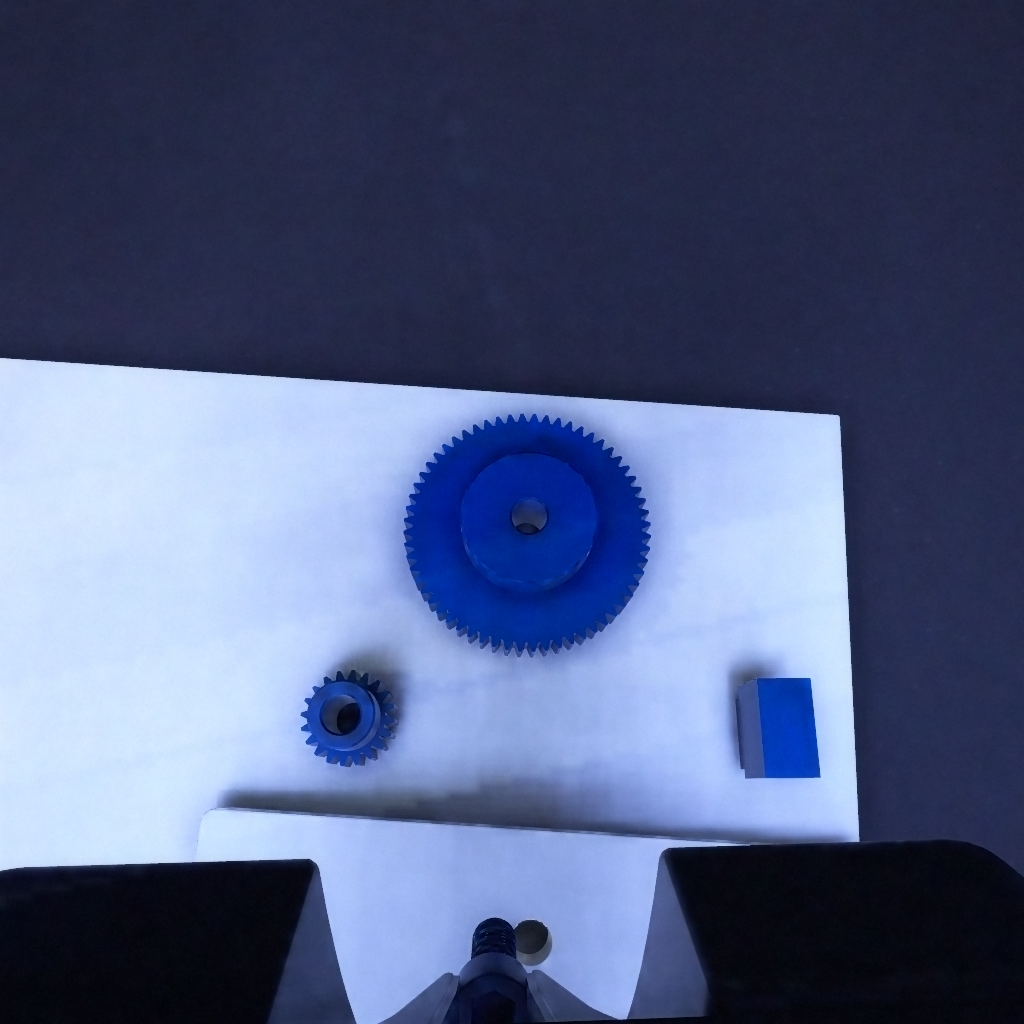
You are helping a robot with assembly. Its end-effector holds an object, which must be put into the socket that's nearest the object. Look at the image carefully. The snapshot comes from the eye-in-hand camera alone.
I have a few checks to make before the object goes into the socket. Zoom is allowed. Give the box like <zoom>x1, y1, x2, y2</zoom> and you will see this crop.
<zoom>390, 824, 590, 1024</zoom>
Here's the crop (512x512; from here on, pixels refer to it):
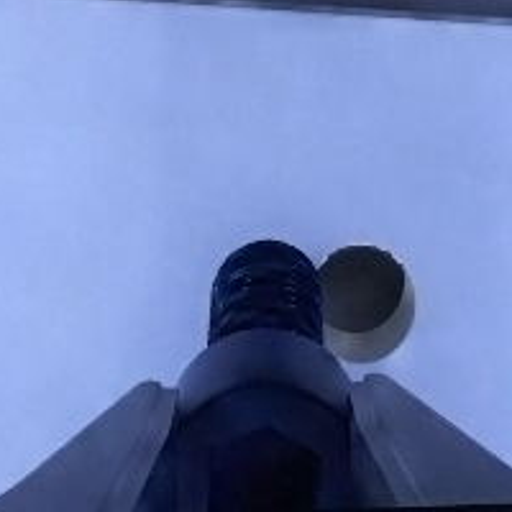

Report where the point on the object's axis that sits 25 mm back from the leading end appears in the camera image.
[263, 462]

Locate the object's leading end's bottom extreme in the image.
[266, 349]

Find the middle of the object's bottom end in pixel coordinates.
[266, 292]

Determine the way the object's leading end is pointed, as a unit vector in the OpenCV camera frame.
[-0.01, 0.05, 1.00]

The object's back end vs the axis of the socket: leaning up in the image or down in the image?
Down

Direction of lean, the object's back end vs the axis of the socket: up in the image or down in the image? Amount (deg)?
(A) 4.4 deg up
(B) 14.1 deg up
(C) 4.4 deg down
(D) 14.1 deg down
D

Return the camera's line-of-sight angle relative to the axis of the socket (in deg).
8.9 deg

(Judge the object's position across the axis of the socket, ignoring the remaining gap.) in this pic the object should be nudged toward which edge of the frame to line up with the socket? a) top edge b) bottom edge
b

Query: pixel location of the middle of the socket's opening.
[361, 303]

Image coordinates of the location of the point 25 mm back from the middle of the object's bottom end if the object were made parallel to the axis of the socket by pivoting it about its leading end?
[268, 356]

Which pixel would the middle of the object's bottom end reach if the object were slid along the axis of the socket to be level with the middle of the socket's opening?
[265, 238]

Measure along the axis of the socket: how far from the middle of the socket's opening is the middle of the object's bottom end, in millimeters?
Unclear when looking along the axis: roughly 12 to 35 mm. A side view would help.

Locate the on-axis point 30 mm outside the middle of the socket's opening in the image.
[379, 372]

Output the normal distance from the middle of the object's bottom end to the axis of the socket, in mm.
9.6 mm
